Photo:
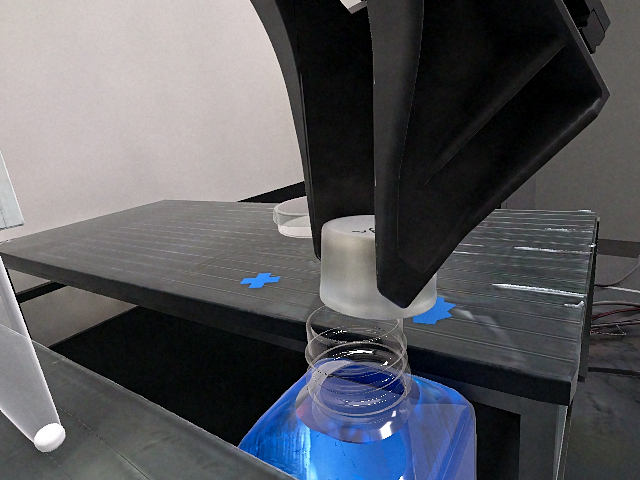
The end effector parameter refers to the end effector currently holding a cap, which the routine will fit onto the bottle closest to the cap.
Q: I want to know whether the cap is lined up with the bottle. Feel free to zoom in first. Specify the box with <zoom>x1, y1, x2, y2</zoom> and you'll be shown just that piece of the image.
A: <zoom>240, 140, 500, 400</zoom>
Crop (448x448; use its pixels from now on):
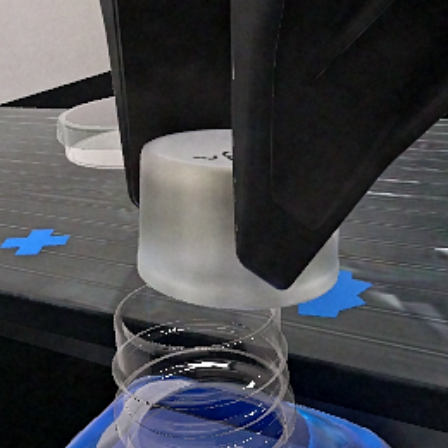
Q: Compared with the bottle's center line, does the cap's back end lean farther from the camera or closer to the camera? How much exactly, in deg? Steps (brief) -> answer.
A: If it were straight, the cap would be seen about 65° from end-on
It's seen about 68° from end-on
Its back end leans 68 - 65 = 3° farther from the camera, so its leading end points closer to the camera
So: farther, 3°
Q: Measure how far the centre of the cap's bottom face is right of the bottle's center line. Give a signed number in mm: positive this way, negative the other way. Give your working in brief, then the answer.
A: Leading end at (236, 267), bottle at (195, 306)
Gap along the axis ≈ 6.0 mm
Pushed straight on, it lands at (238, 293)
Its miss has a component of 43.3 px right
Scale that way ≈ 4.89 px/mm
Offset = 43.3 / 4.89 = 8.9 mm
So: 8.9
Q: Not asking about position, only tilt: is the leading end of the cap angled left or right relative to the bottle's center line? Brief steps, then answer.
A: Leading end at (236, 267)
10 mm back along its center line: (237, 221)
If it were straight, that would be at (232, 222)
The difference has a component of 4.7 px right
At about 4.99 px/mm, that's 4.7 / 4.99 = 0.9 mm
Its back end leans asin(0.9 / 10) = 5° that way, so its leading end points left
So: left
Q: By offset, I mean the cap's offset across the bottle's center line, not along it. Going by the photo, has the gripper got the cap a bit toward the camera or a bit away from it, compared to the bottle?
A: A bit away from the camera, 4.5 mm.
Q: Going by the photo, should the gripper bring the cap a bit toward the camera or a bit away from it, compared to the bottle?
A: A bit toward the camera, 4.5 mm.
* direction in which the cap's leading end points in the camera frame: [0.01, 0.97, 0.25]
